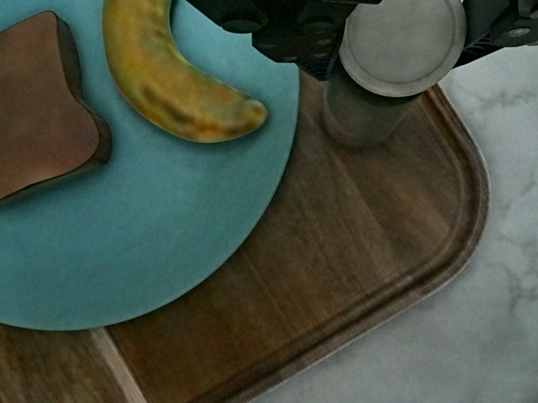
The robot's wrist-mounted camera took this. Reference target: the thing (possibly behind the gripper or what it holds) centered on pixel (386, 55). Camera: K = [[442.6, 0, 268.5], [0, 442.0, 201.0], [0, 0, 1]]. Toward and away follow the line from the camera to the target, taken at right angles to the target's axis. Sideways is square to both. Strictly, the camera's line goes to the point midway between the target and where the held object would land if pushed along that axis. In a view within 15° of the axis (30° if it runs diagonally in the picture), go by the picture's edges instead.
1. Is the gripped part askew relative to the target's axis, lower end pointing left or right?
left
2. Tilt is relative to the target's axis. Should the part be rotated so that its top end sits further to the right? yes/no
no
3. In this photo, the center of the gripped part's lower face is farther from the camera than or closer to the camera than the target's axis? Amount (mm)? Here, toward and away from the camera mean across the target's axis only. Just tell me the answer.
farther, 3 mm
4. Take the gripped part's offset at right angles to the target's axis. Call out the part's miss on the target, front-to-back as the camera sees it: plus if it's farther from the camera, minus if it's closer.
+3 mm
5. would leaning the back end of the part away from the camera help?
yes
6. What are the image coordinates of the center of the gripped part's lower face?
(397, 35)
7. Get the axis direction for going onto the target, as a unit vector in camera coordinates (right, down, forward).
[0.07, 0.04, 1.00]
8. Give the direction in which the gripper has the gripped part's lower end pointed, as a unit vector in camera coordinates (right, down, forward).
[0.07, -0.02, 1.00]
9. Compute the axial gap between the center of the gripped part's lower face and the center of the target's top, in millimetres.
13 mm
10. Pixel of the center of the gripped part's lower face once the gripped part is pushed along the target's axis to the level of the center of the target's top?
(390, 49)
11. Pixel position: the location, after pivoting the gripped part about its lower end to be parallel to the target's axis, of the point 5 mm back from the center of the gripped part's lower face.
(401, 28)
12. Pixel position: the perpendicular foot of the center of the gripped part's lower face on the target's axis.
(393, 41)
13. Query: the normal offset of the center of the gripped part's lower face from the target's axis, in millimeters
3 mm
